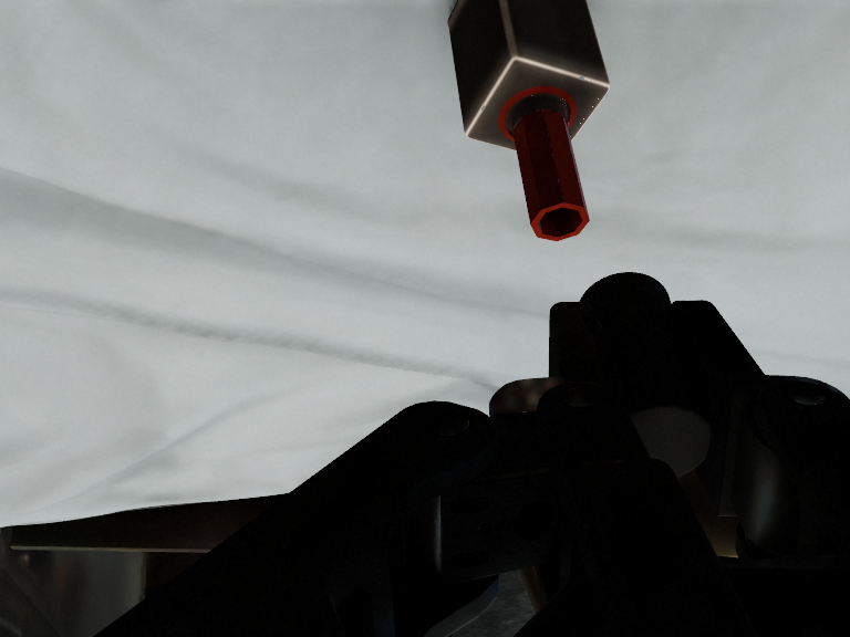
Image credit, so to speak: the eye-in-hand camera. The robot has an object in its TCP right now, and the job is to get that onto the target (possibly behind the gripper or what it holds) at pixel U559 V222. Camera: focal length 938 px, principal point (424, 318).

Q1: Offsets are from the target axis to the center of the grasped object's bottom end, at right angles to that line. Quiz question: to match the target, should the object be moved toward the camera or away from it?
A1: Away from it
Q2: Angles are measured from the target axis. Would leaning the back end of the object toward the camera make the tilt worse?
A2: Yes
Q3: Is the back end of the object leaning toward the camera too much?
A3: Yes
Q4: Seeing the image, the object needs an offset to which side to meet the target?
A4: The left
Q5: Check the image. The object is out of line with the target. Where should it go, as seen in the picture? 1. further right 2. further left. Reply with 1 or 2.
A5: 2
